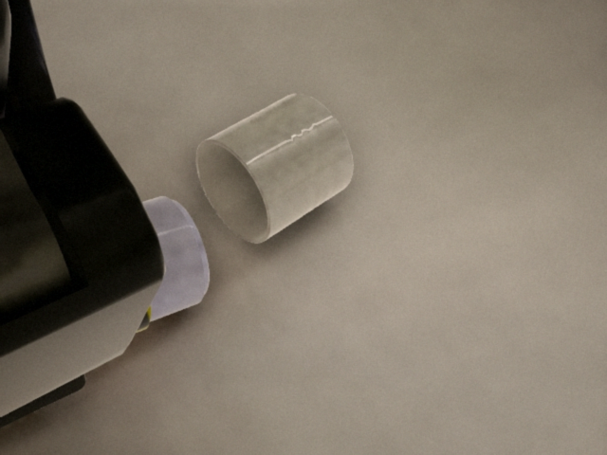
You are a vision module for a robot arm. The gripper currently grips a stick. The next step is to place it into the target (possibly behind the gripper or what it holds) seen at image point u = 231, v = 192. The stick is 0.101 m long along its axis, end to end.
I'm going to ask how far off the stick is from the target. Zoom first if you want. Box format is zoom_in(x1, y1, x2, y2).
zoom_in(150, 100, 380, 330)
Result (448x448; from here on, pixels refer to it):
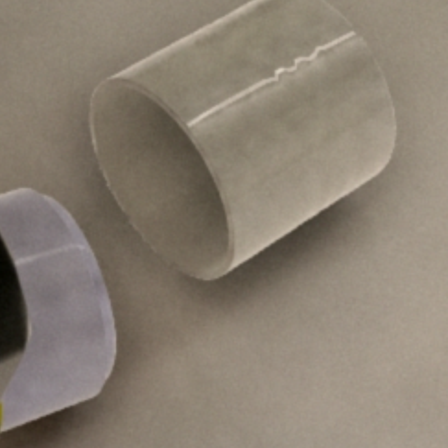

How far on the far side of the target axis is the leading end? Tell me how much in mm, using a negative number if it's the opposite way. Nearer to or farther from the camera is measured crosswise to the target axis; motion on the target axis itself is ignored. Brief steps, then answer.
Leading end at x=70, y=288, target at x=159, y=181
Gap along the axis ≈ 18.2 mm
Pushed straight in, it lands at x=184, y=218
Its miss has a component of 2.3 px nearer to the camera
Scale that way ≈ 3.46 px/mm
Offset = 2.3 / 3.46 = 0.7 mm
Answer: -0.7

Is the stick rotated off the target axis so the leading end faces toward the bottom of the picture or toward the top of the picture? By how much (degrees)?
12° down

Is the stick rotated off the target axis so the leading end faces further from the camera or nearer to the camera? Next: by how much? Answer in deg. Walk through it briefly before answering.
If it were straight, the stick would be seen about 69° from end-on
It's seen about 70° from end-on
Its rear end leans 70 - 69 = 1° further from the camera, so its leading end points nearer to the camera
Answer: 1° nearer

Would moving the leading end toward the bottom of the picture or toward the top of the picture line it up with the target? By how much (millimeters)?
5.7 mm up

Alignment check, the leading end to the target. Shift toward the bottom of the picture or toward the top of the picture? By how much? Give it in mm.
5.7 mm up
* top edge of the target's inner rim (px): x=103, y=90
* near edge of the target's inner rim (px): x=201, y=154
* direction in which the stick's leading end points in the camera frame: [0.83, -0.30, 0.47]
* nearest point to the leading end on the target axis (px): x=44, y=249
